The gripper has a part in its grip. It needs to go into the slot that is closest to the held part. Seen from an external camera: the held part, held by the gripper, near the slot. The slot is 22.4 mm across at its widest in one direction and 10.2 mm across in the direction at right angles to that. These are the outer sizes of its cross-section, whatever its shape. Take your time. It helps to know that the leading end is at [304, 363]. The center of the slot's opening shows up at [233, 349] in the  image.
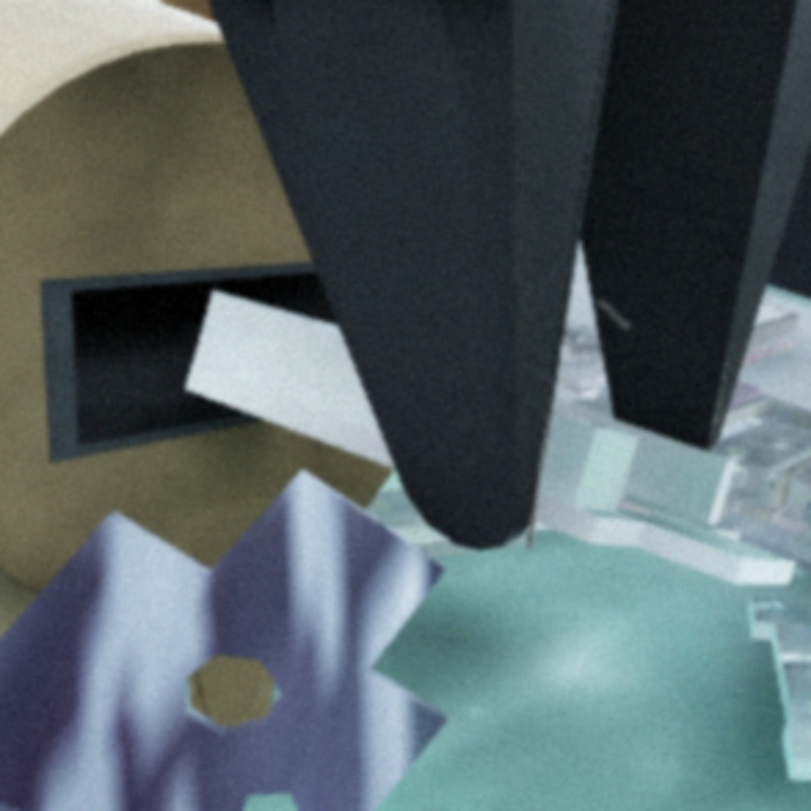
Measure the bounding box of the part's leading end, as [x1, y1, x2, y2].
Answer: [175, 286, 409, 425]

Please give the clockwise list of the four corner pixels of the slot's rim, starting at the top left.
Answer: [70, 291], [363, 268], [356, 392], [78, 446]

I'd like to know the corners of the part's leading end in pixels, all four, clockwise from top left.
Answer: [202, 286], [409, 346], [387, 425], [175, 385]

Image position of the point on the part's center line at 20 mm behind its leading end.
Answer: [543, 450]

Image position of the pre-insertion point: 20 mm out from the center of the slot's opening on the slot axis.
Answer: [459, 446]

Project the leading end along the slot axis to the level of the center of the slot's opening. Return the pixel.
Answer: [239, 336]

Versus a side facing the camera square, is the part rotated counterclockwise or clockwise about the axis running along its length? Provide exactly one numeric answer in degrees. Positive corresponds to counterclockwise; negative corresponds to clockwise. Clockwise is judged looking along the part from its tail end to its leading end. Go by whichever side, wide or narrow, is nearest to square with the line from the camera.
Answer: 5

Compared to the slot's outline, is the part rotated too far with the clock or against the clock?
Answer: with

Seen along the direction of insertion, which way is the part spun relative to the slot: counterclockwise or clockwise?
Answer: It's spun clockwise.

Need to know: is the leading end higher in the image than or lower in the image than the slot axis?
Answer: Higher

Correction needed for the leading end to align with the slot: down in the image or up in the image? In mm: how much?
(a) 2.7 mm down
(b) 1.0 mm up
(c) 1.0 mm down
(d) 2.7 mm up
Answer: c

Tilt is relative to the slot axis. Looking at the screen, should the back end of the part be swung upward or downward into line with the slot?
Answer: downward

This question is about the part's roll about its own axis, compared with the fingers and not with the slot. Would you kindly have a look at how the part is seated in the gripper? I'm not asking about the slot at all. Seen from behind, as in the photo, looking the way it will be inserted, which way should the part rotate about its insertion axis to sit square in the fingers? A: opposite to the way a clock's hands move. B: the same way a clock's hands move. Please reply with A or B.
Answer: A
